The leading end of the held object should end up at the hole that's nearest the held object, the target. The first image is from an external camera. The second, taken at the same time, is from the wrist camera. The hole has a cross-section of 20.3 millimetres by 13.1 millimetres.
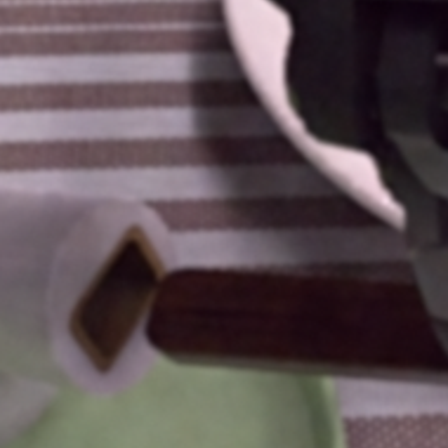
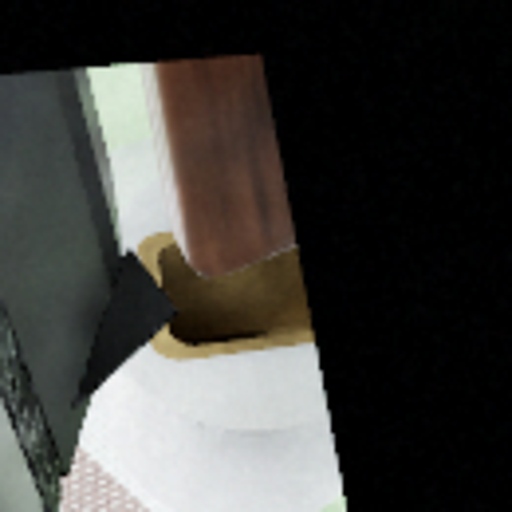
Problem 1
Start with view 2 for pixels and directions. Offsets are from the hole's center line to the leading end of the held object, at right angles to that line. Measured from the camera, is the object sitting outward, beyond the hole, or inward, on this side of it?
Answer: Outward
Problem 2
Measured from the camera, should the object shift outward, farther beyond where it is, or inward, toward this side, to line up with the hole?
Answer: Inward
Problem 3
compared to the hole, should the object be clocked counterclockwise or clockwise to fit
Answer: clockwise
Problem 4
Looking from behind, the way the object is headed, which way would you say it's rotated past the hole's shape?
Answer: Counterclockwise.
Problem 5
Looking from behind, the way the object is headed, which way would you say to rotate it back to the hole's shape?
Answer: Clockwise.
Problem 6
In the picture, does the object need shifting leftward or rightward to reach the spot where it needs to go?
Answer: It needs shifting rightward.
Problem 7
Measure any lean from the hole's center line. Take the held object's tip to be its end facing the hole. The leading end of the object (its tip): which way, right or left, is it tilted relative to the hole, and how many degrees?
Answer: Right, 6°
